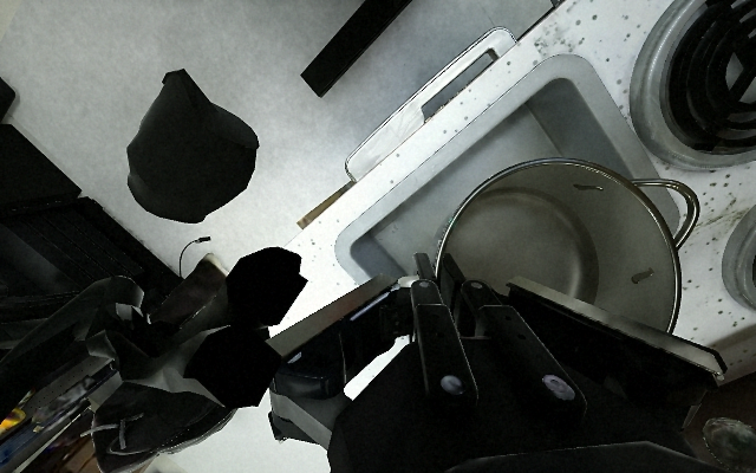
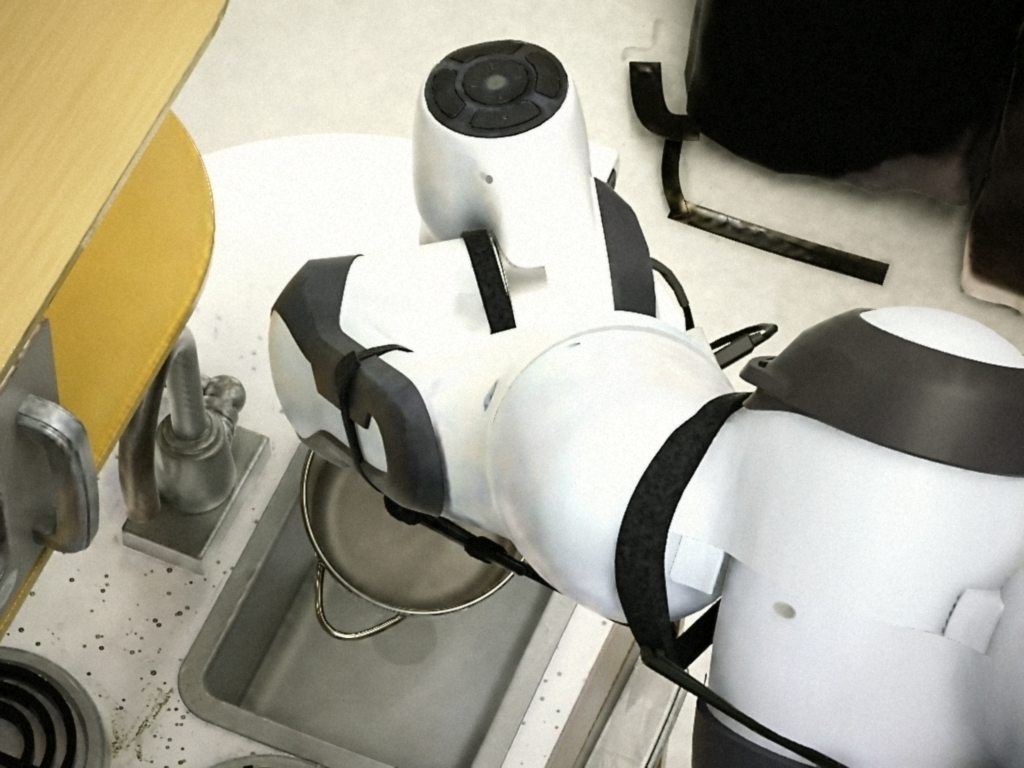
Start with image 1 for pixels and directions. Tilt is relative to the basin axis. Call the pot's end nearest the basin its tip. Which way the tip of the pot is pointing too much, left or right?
It points too much to the left.

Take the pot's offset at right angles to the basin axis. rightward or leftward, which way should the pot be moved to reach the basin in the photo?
rightward

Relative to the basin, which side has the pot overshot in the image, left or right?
Left

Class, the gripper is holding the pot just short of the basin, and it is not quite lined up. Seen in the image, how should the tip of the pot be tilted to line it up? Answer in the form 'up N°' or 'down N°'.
up 19°

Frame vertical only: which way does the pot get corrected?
Toward the top

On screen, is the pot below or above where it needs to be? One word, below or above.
below
